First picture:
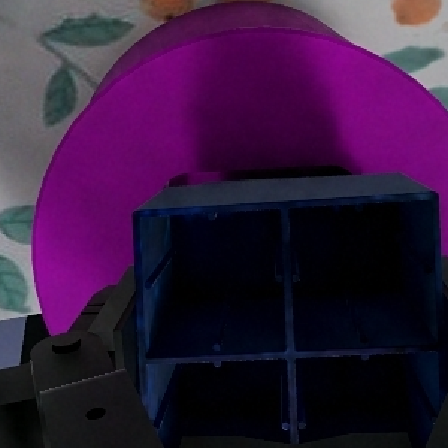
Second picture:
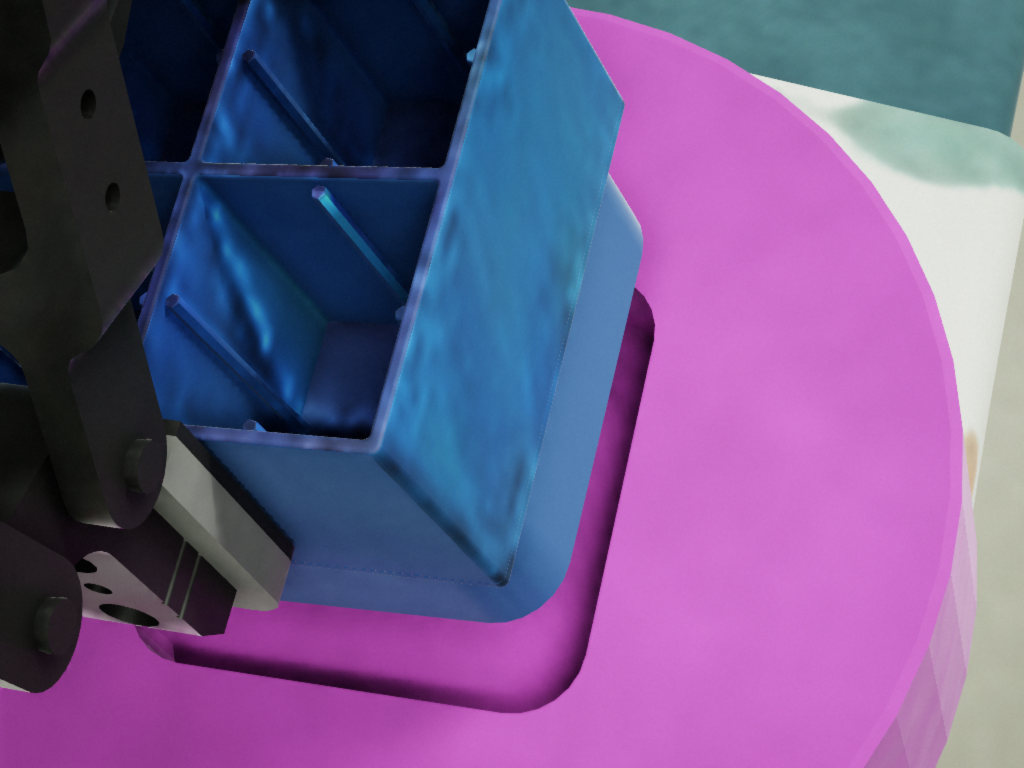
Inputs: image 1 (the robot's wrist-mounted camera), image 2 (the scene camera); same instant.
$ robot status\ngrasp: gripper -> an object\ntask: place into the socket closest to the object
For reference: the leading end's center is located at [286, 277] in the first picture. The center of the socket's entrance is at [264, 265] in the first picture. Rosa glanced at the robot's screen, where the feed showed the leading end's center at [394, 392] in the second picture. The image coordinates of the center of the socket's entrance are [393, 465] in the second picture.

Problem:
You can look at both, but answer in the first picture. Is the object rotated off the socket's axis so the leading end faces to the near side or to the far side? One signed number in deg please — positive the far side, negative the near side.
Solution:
8

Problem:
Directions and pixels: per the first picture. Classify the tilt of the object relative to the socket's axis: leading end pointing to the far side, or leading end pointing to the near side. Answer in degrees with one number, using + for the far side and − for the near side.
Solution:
8

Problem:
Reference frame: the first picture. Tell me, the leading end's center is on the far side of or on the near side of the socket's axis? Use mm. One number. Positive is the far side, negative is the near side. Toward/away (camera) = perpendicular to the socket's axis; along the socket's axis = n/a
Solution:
0.4

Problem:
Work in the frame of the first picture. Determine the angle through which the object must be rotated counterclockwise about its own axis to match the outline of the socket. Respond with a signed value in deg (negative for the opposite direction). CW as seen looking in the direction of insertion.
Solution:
1
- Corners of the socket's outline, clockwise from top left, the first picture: [157, 174], [359, 163], [365, 351], [175, 360]
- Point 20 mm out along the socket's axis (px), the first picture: [263, 294]
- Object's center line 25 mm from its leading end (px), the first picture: [287, 305]
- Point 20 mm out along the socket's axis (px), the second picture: [349, 399]
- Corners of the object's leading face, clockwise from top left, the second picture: [256, 189], [656, 198], [555, 631], [133, 585]
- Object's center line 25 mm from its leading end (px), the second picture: [309, 299]
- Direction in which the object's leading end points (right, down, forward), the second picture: [0.35, 0.44, 0.83]
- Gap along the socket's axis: 8.2 mm
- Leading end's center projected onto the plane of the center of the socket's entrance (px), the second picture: [410, 419]
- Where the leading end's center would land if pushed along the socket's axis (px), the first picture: [285, 266]

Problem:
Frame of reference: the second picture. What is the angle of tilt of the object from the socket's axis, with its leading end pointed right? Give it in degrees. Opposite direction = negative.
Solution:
8

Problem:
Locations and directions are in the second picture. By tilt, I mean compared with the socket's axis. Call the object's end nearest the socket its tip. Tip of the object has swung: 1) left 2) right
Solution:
2
